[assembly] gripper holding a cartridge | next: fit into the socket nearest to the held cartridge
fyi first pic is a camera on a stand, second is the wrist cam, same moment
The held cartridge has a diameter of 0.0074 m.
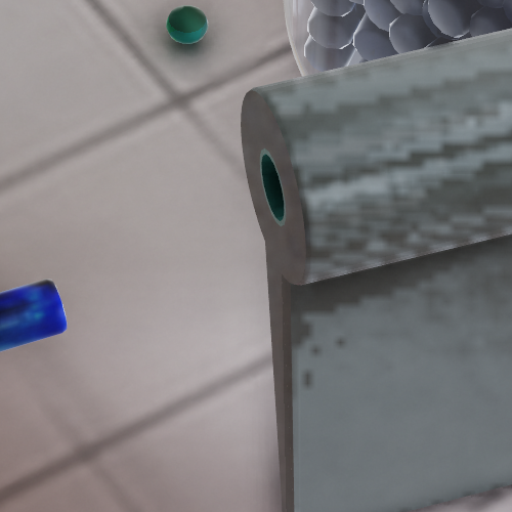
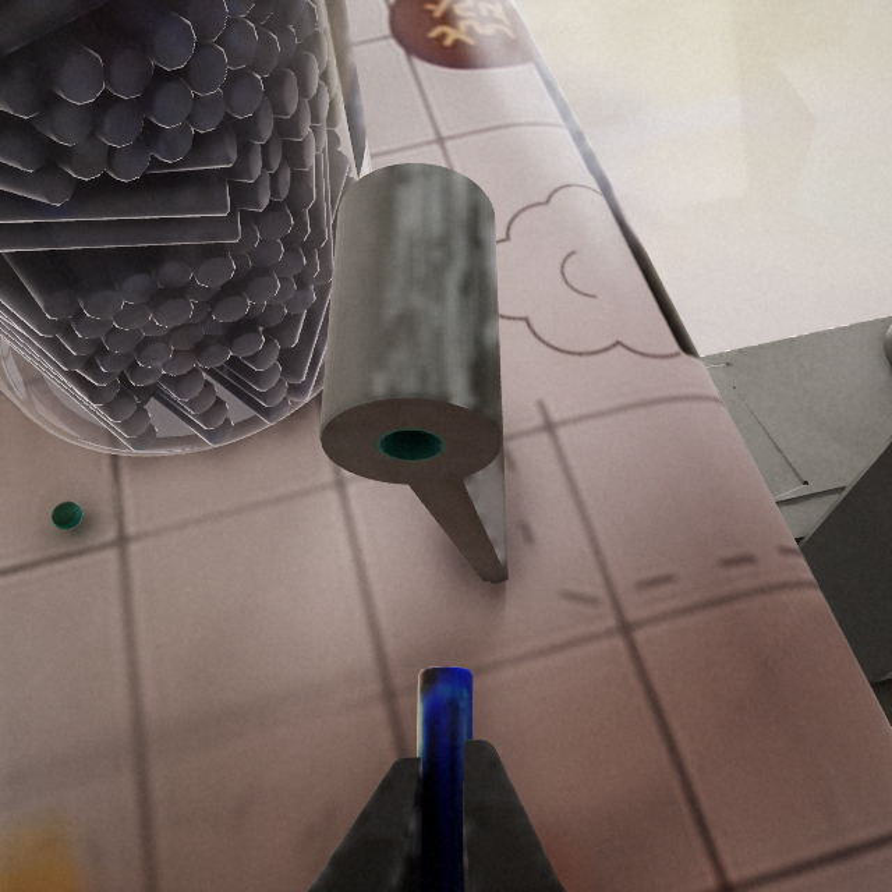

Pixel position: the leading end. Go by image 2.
[445, 669]
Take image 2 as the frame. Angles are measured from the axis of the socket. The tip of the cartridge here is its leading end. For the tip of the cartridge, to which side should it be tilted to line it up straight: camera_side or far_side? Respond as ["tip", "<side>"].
["tip", "far_side"]
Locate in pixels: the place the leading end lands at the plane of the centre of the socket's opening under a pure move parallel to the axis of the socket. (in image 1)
[282, 250]
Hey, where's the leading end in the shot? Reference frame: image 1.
[60, 304]
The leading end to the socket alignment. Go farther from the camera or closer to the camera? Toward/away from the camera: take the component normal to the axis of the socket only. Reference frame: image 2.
Closer
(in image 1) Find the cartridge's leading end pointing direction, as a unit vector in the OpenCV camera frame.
[0.94, -0.29, 0.16]
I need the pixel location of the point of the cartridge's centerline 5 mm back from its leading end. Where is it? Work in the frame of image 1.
[23, 315]
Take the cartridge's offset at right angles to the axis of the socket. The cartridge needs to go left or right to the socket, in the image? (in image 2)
Left
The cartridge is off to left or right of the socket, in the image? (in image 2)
Right
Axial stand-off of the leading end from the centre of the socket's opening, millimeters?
30.5 mm
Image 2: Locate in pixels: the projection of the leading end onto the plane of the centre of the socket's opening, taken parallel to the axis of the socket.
[446, 468]
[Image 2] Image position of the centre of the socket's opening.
[411, 445]
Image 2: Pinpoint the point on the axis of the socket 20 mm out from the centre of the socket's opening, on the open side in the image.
[408, 577]
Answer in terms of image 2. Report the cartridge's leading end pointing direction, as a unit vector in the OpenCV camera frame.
[0.01, -0.92, 0.38]
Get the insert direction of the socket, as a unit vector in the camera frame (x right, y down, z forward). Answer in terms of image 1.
[0.94, -0.23, 0.25]
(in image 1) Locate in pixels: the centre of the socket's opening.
[272, 187]
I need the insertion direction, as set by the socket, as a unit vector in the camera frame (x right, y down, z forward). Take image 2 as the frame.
[0.00, -0.88, 0.48]
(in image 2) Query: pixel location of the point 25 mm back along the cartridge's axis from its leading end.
[444, 876]
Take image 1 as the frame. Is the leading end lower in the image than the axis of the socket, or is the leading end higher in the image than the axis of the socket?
Lower
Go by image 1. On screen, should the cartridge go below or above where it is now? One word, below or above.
above
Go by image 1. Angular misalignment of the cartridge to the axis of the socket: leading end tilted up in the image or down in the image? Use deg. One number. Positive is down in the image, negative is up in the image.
-3
